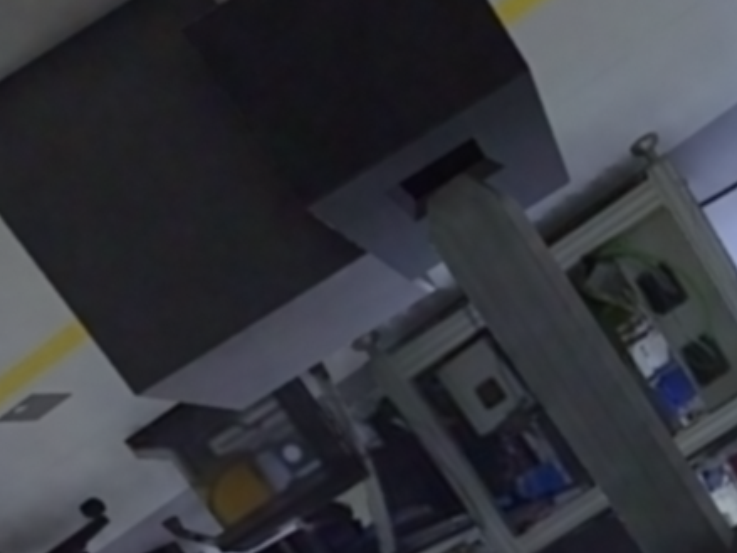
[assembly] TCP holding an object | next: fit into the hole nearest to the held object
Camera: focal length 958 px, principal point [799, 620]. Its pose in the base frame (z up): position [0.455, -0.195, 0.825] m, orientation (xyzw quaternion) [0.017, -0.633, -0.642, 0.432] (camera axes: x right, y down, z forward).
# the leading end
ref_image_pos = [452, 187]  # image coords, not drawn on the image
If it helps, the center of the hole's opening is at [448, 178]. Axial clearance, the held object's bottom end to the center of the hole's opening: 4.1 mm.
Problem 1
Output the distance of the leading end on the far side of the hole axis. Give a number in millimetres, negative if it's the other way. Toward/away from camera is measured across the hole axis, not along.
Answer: -9.1
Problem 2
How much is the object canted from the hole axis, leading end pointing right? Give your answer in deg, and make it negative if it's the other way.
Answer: -1
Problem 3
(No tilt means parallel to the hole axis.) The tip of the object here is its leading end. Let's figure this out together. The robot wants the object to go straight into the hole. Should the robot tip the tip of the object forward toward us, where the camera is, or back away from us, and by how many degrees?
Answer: Back away from us, 4 degrees.
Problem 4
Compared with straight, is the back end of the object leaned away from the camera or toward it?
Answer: Away from the camera
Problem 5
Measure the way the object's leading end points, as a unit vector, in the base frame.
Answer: [0.05, -0.05, -1.00]
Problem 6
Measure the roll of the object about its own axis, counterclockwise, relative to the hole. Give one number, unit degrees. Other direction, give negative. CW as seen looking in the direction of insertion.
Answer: 12
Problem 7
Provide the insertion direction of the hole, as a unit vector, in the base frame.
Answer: [0.00, 0.00, -1.00]
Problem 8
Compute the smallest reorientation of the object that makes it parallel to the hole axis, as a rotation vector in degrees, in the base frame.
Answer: [3, 3, 0]
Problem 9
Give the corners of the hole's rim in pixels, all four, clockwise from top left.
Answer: [389, 190], [481, 133], [501, 166], [417, 218]
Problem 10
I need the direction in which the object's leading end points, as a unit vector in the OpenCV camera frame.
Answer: [-0.53, -0.81, -0.27]
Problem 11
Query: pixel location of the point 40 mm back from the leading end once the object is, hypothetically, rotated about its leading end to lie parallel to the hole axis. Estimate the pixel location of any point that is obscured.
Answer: [652, 496]
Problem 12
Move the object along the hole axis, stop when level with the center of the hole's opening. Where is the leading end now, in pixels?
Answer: [429, 153]
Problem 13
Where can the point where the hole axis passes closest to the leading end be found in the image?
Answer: [468, 209]
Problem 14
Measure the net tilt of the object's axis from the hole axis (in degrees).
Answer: 4 degrees
